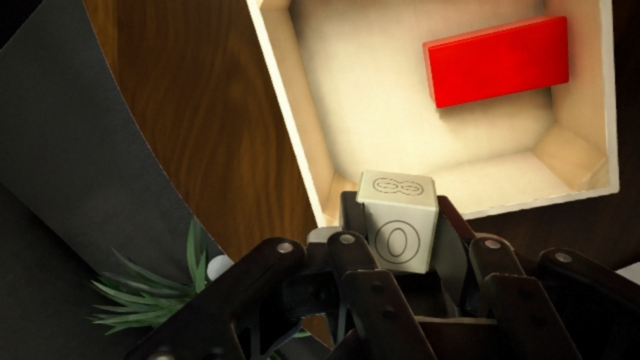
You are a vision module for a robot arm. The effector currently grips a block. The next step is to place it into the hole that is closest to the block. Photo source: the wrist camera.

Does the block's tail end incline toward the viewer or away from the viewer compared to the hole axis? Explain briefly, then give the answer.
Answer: If it were straight, the block would be seen about 59° from end-on
It's seen about 56° from end-on
Its tail end leans 59 - 56 = 3° toward the viewer, so its leading end points away from the viewer
Answer: Toward
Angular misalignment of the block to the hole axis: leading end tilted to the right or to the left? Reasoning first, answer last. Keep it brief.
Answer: Leading end at [389, 249]
20 mm back along its center line: [395, 208]
If it were straight, that would be at [382, 207]
The difference has a component of 12.9 px to the right
At about 2.5 px/mm, that's 12.9 / 2.5 = 5.2 mm
Its tail end leans asin(5.2 / 20) = 15° that way, so its leading end points to the left
Answer: Left
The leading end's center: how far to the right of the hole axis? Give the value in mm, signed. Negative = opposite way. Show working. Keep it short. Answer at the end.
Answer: Leading end at [389, 249], hole at [404, 295]
Gap along the axis ≈ 23.8 mm
Pushed straight in, it lands at [397, 295]
Its miss has a component of 7.2 px to the left
Scale that way ≈ 2.3 px/mm
Offset = 7.2 / 2.3 = 3.1 mm
Answer: -3.1
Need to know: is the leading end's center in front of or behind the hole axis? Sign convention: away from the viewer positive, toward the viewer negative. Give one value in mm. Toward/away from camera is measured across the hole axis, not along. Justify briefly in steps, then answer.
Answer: Leading end at [389, 249], hole at [404, 295]
Gap along the axis ≈ 23.8 mm
Pushed straight in, it lands at [397, 295]
Its miss has a component of 0.8 px away from the viewer
Scale that way ≈ 1.43 px/mm
Offset = 0.8 / 1.43 = 0.6 mm
Answer: 0.6
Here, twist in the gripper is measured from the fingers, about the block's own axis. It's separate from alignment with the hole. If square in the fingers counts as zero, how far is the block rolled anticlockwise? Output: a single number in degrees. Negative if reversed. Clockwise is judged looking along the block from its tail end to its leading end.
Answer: -10
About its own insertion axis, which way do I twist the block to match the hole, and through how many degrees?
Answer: Counterclockwise, through 3 degrees.
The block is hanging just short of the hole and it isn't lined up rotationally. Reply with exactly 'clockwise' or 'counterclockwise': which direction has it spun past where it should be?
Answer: clockwise
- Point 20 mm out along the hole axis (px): [398, 256]
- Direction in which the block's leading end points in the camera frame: [-0.05, 0.90, 0.43]
